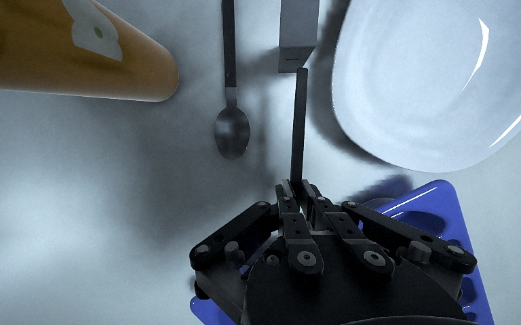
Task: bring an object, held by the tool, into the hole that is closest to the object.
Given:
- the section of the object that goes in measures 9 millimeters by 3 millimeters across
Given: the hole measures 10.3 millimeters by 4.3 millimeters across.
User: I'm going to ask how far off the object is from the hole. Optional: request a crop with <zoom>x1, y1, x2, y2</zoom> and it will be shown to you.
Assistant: <zoom>250, 30, 350, 130</zoom>
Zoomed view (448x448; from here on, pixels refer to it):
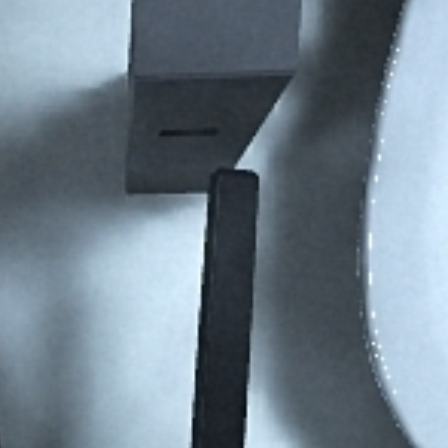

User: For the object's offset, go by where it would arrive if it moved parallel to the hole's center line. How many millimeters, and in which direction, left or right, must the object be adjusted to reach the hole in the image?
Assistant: 7.9 mm, left

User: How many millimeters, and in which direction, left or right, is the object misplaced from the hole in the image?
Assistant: 7.9 mm, right

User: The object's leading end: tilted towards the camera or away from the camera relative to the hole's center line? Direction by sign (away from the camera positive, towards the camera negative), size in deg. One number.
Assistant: 1

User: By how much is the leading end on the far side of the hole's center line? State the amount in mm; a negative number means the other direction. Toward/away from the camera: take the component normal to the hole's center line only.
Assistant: -2.9

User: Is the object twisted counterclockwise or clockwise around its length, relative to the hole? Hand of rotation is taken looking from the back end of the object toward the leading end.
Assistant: clockwise

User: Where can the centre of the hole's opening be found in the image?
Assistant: (189, 132)

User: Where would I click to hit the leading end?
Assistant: (235, 169)

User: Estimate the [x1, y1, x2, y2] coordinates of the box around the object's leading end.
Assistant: [208, 165, 261, 173]

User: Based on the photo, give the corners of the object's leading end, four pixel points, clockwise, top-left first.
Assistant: (208, 169), (218, 165), (261, 169), (251, 173)

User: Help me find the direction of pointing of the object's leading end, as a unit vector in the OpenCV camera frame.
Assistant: [0.00, -0.96, -0.28]

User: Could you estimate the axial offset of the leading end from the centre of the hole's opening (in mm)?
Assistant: 6.7

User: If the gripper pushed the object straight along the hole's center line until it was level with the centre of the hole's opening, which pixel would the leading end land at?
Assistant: (237, 124)

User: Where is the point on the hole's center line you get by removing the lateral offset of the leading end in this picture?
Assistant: (188, 175)

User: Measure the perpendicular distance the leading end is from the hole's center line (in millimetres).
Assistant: 8.4
